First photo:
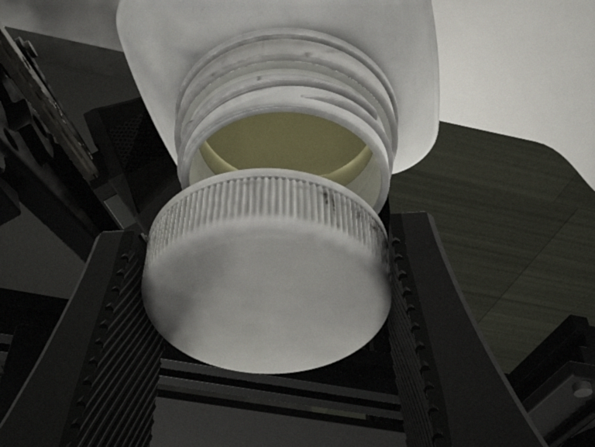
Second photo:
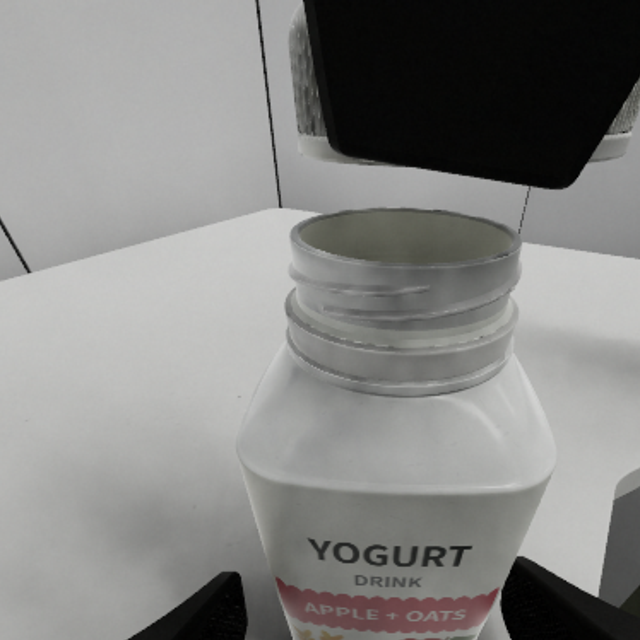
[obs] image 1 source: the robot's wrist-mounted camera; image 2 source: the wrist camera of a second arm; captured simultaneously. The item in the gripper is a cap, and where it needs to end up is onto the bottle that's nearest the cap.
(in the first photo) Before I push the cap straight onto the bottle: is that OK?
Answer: No. Shift the cap 2.4 mm to the right and 6.4 mm nearer to the camera. Then slide it straight on.
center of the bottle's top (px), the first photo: [285, 187]
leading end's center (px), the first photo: [268, 255]
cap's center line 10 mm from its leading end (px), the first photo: [267, 303]
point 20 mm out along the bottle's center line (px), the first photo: [283, 282]
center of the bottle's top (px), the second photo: [405, 230]
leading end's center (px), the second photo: [454, 151]
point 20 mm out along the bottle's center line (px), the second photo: [417, 27]
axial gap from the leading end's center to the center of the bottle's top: 9.6 mm
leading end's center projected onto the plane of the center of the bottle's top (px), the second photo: [444, 238]
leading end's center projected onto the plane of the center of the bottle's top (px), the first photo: [270, 212]
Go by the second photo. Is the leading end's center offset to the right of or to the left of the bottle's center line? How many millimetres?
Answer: right, 5.9 mm
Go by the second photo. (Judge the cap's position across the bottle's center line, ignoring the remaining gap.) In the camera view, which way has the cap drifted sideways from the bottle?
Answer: To the right
